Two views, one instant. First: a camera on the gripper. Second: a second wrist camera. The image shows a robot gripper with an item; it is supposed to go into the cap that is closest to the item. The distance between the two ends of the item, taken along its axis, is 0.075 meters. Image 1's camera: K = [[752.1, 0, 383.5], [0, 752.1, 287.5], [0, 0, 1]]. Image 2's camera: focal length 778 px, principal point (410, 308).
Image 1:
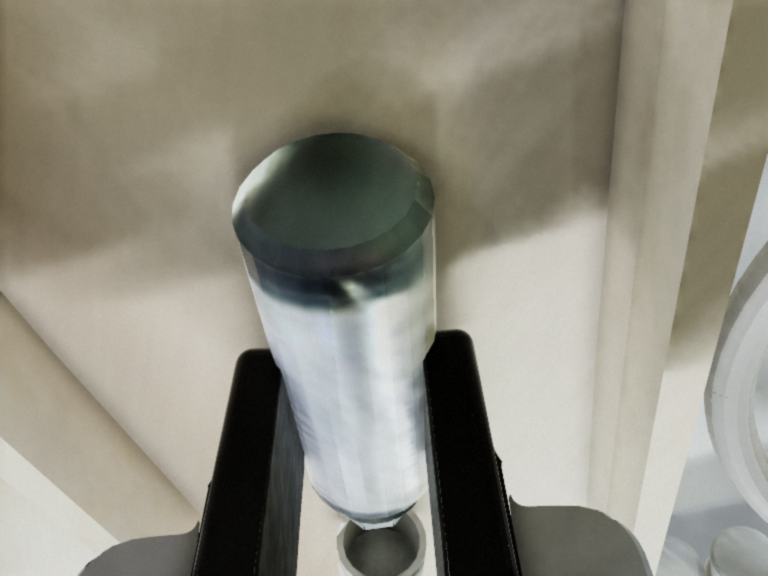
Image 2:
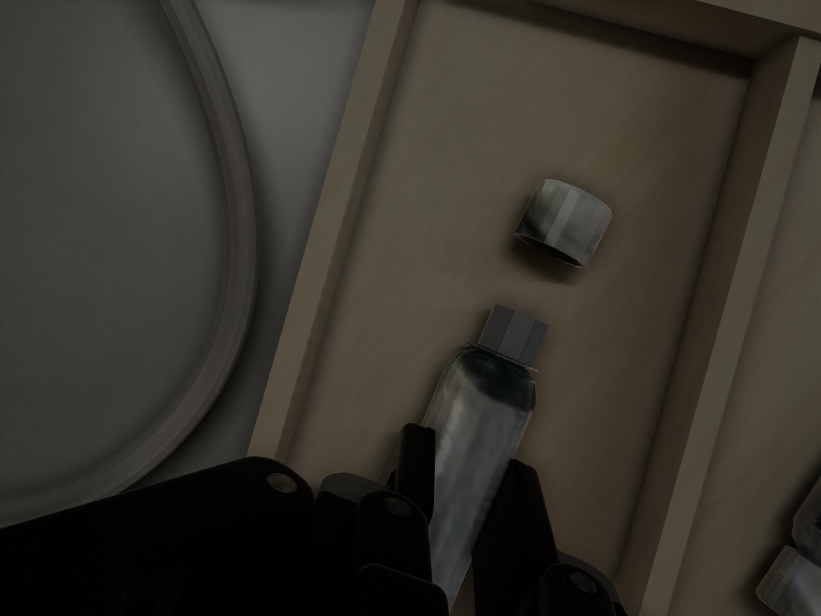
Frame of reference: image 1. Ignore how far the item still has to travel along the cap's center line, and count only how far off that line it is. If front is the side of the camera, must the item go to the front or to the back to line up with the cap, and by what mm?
To the front, 2.0 mm.

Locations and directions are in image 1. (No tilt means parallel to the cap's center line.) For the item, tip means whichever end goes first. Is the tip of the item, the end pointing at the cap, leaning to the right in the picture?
Yes

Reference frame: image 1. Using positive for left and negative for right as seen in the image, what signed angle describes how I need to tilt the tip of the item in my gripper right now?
4°

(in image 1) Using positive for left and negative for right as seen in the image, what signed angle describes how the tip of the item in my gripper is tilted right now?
-4°

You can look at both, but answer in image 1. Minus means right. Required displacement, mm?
-1.2 mm
